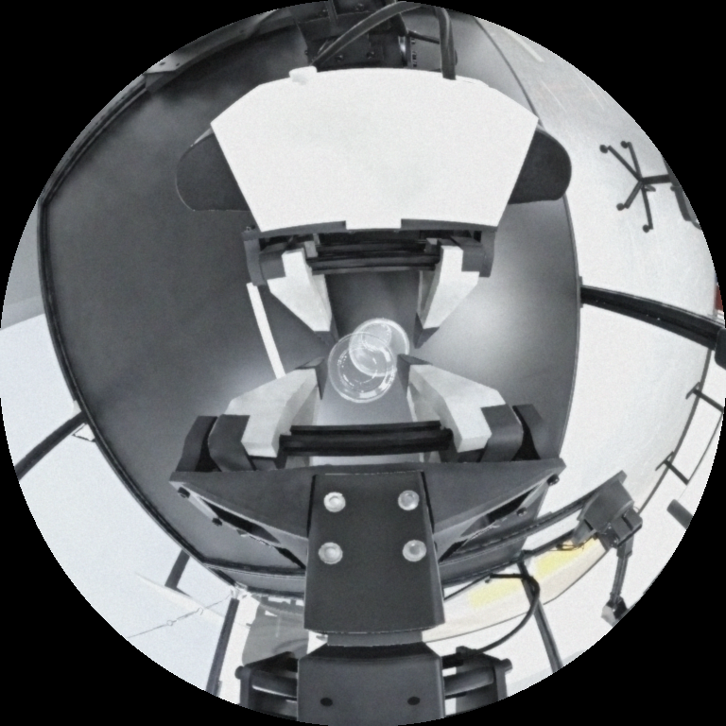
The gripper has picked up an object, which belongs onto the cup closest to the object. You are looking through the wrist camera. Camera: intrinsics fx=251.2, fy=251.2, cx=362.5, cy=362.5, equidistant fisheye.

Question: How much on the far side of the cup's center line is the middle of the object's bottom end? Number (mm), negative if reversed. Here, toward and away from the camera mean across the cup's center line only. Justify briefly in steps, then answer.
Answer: Leading end at (362, 367), cup at (379, 348)
Gap along the axis ≈ 13.3 mm
Pushed straight on, it lands at (362, 360)
Its miss has a component of 9.9 px to the far side
Scale that way ≈ 1.32 px/mm
Offset = 9.9 / 1.32 = 7.5 mm
So: 7.5
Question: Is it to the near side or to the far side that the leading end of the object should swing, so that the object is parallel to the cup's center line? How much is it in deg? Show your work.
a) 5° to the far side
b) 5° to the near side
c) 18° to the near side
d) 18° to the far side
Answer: If it were straight, the object would be seen about 21° from end-on
It's seen about 3° from end-on
Its back end leans 21 - 3 = 18° to the near side, so its leading end points to the far side
So: c
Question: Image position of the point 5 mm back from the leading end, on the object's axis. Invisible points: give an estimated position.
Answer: (362, 367)
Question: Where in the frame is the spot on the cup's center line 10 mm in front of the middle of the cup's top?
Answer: (380, 353)
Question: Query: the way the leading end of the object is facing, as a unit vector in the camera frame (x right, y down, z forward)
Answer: [0.00, -0.03, 1.00]
